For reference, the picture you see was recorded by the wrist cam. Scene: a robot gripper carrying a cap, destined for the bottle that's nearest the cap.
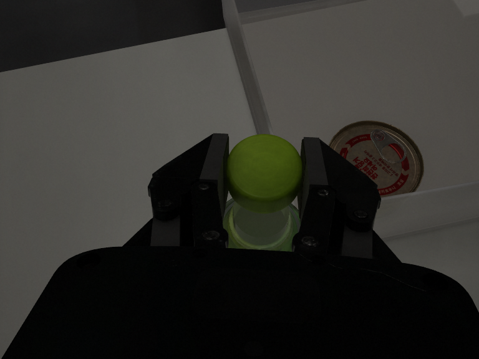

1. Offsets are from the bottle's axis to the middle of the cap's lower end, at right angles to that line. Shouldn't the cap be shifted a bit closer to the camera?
Yes
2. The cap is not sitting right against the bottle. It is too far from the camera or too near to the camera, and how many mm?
Too far from the camera, by 3.5 mm.
